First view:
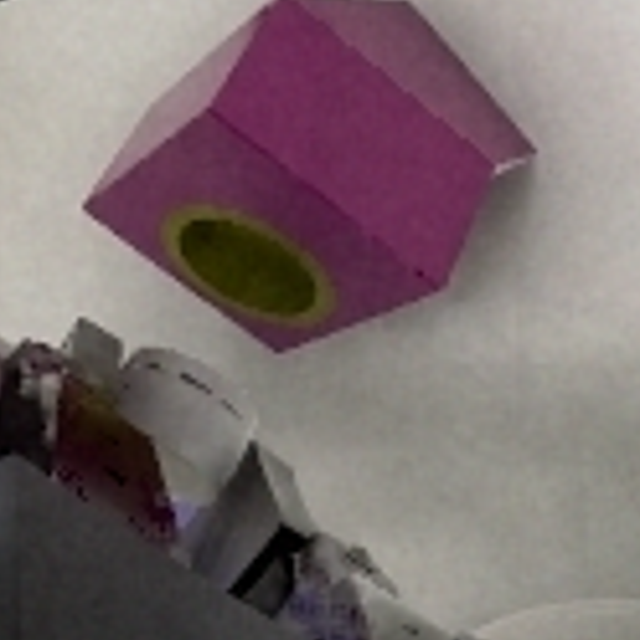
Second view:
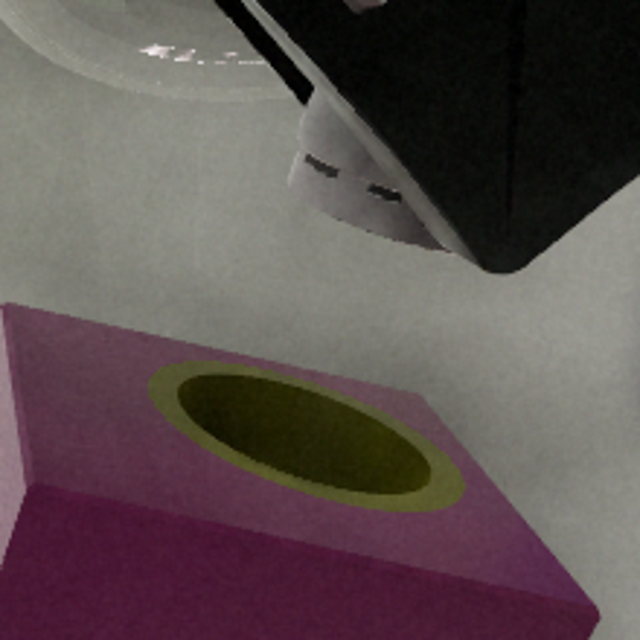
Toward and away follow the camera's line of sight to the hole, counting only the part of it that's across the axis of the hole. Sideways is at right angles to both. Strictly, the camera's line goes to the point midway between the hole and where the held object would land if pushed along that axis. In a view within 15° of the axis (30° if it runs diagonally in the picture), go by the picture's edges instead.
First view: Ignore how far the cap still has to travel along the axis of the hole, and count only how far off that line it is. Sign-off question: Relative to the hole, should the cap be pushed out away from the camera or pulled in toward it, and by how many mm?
In toward the camera, 3 mm
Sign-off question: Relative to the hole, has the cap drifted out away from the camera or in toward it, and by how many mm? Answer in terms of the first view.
Out away from the camera, 3 mm
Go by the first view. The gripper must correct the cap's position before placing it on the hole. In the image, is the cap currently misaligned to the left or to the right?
To the right
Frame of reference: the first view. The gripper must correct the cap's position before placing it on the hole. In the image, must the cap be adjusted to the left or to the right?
To the left
